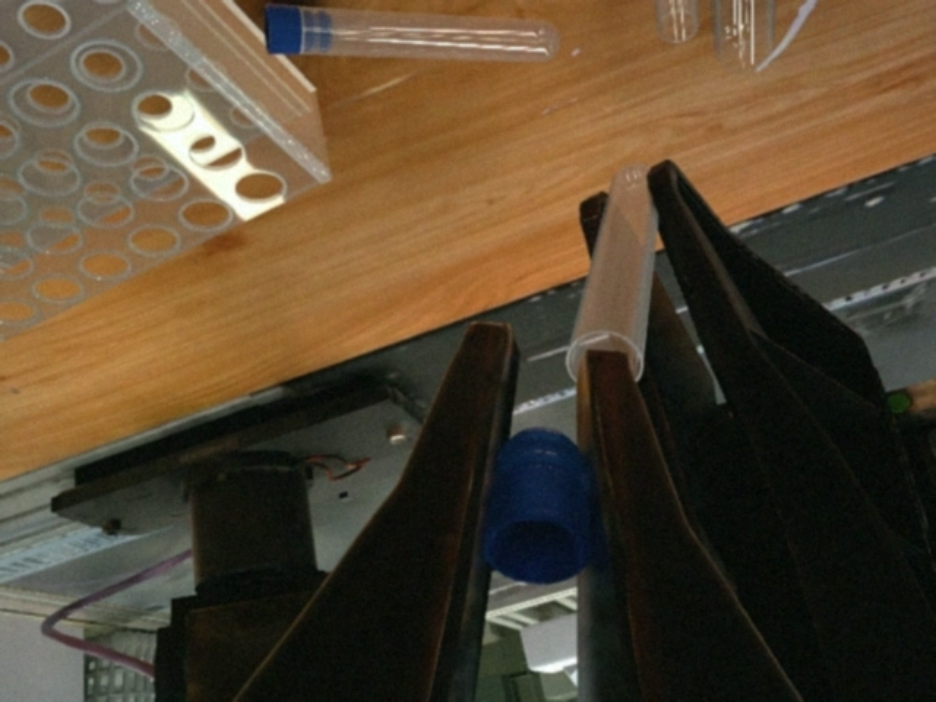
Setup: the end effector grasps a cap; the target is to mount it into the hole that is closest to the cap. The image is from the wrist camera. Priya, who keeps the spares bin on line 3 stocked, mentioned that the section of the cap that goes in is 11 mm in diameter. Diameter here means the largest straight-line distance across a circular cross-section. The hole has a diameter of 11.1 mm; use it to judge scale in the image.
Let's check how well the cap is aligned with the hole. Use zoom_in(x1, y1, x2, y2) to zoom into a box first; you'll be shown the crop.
zoom_in(360, 280, 710, 630)
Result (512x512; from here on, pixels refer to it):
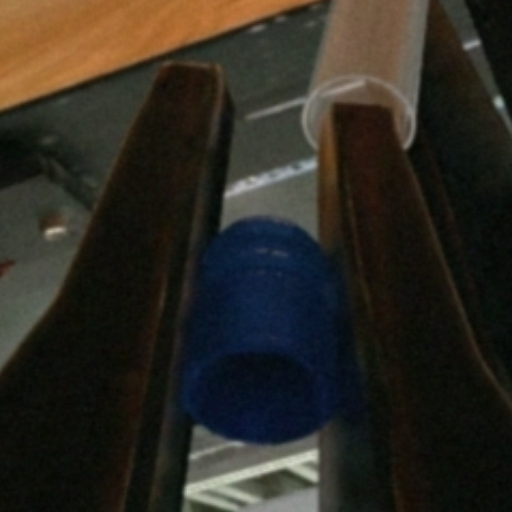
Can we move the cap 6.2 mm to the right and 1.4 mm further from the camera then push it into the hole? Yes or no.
No. Swing the cap's tail end 8° to the left and 4° nearer to the camera, pivoting on its leading end. Then make that move, and slide it straight in.
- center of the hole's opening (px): [357, 123]
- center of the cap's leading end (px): [265, 251]
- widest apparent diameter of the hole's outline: 107 px
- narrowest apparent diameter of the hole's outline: 86 px
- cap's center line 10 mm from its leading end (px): [261, 334]
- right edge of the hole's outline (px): [410, 134]
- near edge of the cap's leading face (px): [274, 208]
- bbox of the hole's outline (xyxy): [305, 78, 411, 165]
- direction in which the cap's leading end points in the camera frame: [0.10, -0.62, 0.78]
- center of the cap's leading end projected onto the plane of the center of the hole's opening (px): [303, 100]
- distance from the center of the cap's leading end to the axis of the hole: 6.3 mm
